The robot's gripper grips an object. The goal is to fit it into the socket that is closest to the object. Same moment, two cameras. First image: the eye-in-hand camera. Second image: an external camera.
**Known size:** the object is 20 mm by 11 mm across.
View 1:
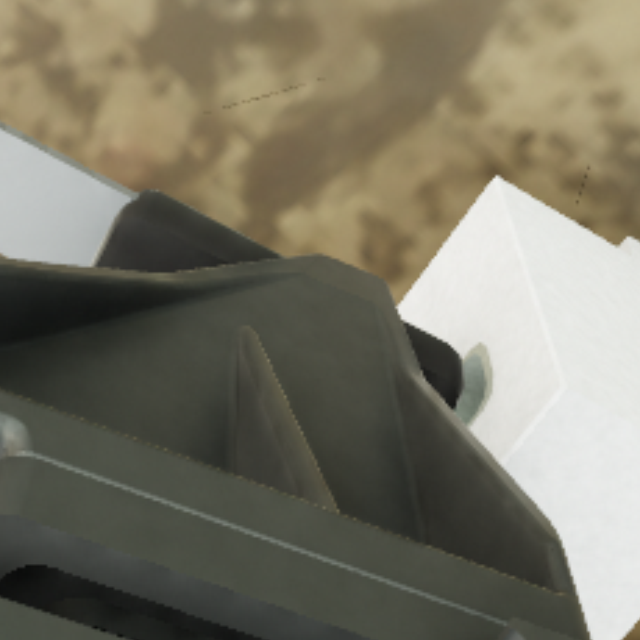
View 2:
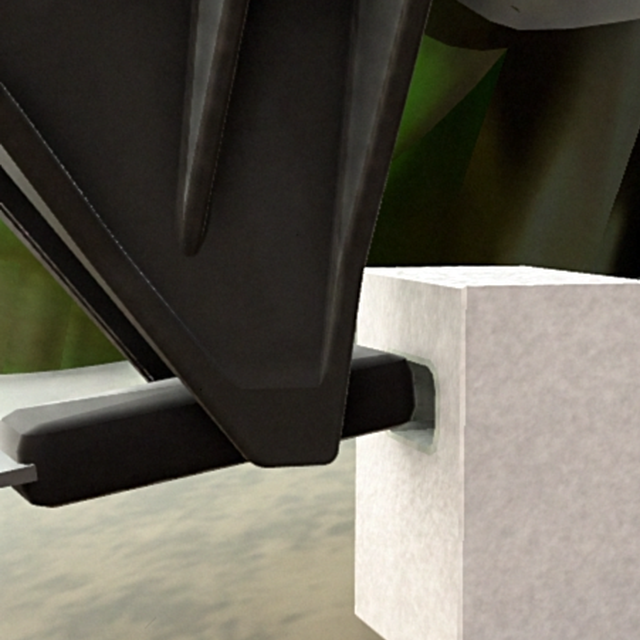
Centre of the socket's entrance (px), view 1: (443, 420)
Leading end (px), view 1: (441, 420)
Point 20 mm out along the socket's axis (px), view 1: (330, 358)
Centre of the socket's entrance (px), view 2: (408, 400)
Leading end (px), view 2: (394, 380)
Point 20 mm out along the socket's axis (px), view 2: (278, 407)
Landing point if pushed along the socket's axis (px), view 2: (405, 379)
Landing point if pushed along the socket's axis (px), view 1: (451, 426)

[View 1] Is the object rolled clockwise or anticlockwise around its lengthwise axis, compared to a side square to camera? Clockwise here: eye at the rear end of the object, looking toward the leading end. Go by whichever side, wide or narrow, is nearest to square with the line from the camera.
Clockwise

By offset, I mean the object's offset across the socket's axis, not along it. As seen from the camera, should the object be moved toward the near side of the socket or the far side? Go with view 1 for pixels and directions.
far

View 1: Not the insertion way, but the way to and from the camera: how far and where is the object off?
3 mm too close to the camera

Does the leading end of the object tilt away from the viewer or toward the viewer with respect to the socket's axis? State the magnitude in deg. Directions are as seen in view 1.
Toward, 9.4°

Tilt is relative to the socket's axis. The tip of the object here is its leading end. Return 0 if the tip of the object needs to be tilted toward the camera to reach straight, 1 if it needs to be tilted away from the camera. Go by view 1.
1

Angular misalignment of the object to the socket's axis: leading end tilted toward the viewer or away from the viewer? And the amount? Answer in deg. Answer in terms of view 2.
Away, 4.3°

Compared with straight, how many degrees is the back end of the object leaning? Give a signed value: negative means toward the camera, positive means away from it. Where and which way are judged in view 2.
-4.3°
